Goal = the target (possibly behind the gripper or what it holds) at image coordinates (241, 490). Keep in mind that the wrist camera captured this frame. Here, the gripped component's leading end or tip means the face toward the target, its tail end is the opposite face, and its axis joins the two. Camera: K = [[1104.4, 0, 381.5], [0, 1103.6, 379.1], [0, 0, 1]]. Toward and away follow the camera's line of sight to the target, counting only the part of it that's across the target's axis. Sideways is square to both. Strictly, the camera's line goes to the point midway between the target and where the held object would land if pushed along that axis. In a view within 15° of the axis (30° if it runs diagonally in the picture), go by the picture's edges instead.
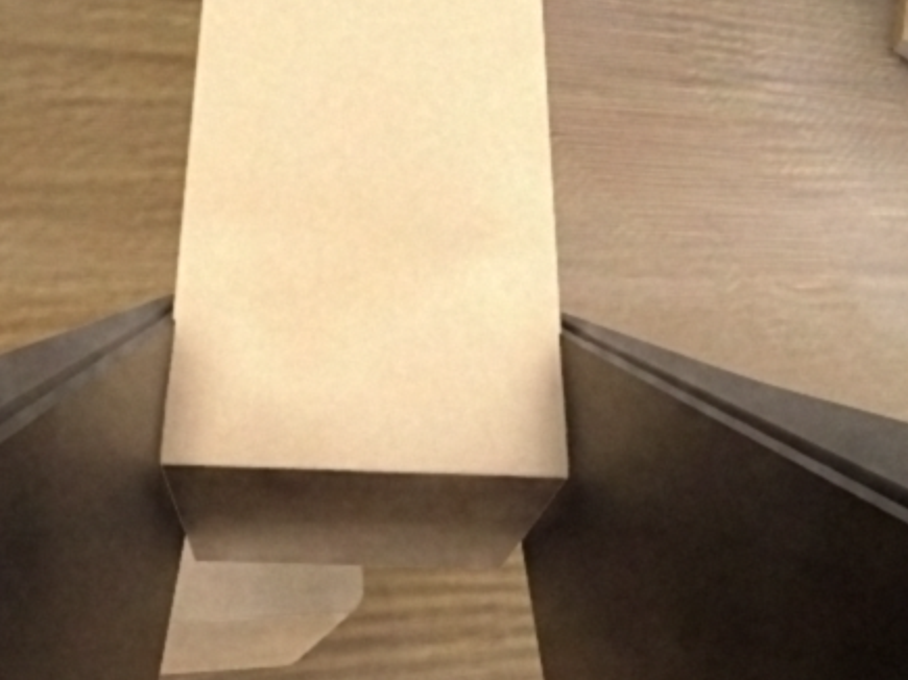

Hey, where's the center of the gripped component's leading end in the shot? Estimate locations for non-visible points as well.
[355, 276]
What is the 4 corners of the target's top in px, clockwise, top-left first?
[115, 370], [342, 376], [370, 613], [121, 625]
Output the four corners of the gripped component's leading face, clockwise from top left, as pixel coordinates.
[235, 34], [484, 47], [501, 570], [194, 562]
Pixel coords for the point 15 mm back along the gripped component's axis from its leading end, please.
[363, 200]
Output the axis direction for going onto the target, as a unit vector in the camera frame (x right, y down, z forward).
[-0.31, 0.43, 0.85]
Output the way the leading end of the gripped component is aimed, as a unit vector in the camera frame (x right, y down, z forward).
[-0.07, 0.39, 0.92]
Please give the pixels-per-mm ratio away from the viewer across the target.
7.9
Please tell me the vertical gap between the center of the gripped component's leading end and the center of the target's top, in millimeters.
26
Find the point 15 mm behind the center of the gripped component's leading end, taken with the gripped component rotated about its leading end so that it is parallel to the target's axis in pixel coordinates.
[402, 195]
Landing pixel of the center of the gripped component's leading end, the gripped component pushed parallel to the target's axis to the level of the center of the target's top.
[294, 383]
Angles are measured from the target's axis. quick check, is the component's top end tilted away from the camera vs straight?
no
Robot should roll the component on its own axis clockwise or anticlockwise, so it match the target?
anticlockwise
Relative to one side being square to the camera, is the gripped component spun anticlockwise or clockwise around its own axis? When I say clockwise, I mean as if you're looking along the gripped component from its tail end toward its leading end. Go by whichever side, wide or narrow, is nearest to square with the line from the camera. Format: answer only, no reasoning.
anticlockwise
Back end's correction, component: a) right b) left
a
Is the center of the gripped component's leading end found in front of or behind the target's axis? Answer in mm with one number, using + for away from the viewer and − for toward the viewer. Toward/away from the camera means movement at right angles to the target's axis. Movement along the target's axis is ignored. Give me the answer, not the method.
+16
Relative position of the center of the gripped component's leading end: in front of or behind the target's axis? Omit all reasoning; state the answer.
behind
